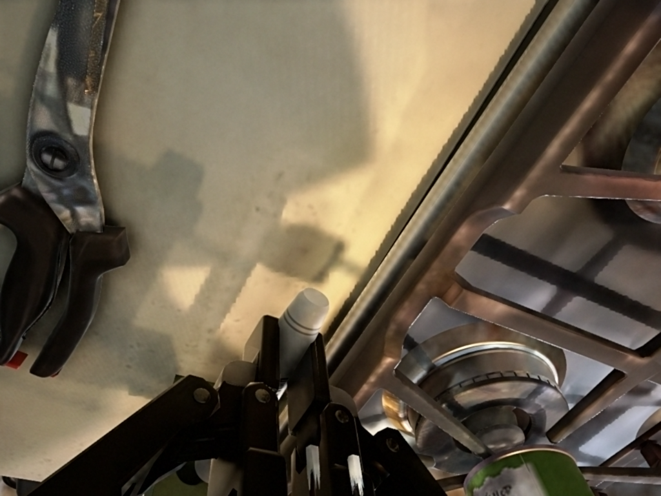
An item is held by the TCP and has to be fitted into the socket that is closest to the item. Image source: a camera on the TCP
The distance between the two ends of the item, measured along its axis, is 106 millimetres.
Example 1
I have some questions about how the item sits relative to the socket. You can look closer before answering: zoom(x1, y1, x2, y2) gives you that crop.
zoom(150, 386, 260, 496)
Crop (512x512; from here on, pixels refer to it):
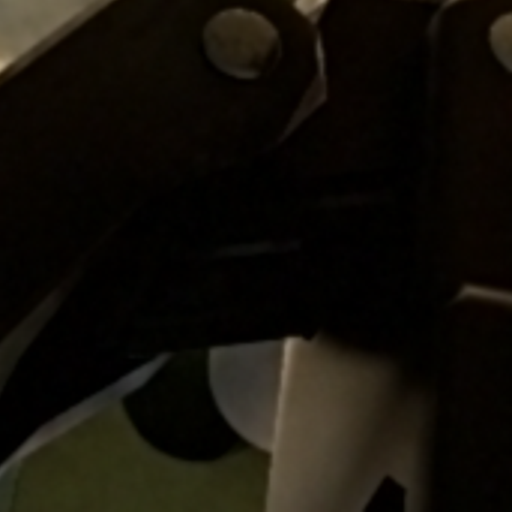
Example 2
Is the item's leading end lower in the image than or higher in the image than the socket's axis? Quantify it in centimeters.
0.19 cm lower
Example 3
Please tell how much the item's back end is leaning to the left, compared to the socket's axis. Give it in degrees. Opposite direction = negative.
-6
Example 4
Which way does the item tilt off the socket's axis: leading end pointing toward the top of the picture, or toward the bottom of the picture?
Down
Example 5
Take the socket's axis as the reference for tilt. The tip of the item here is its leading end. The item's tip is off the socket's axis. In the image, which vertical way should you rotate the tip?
Up
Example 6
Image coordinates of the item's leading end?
x=294, y=372
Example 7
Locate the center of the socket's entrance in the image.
x=213, y=356
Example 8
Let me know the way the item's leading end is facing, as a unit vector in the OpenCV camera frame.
[-0.47, 0.80, 0.37]
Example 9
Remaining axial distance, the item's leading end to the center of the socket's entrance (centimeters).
Can't tell exactly from nearly end-on: roughly 0.00 to 1.20 cm. A look from the side would help.
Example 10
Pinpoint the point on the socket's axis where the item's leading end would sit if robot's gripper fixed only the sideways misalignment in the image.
x=227, y=347
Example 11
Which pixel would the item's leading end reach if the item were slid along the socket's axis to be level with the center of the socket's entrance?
x=279, y=381
